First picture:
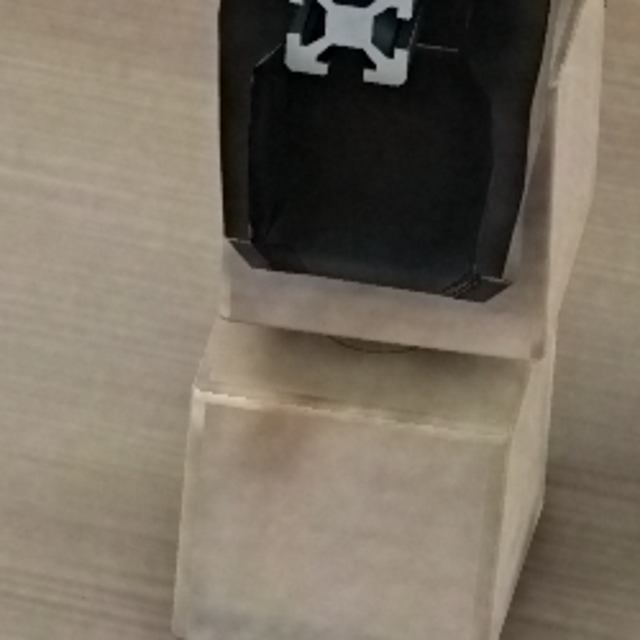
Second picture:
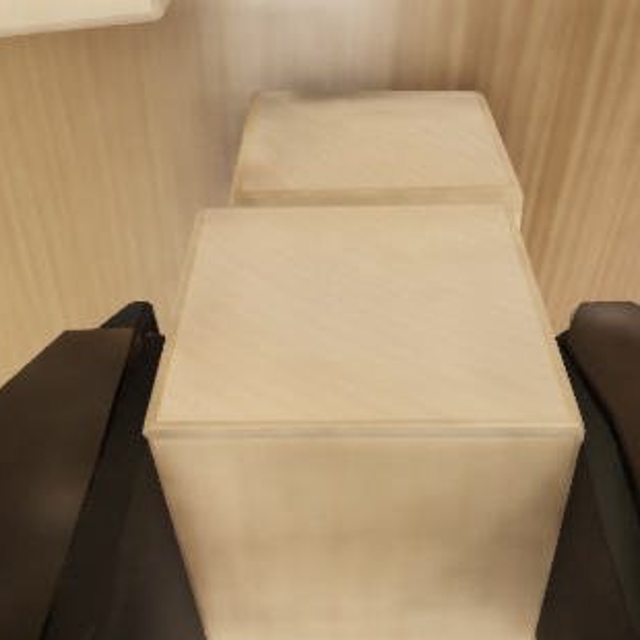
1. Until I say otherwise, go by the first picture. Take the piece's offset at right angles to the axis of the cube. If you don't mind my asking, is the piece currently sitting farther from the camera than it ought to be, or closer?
farther
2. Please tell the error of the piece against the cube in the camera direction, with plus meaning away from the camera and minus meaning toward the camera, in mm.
+1.8 mm
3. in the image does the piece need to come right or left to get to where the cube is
left
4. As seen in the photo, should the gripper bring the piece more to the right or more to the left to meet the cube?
It should bring it more to the left.
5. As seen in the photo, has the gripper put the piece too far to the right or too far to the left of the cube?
It has put it too far to the right.
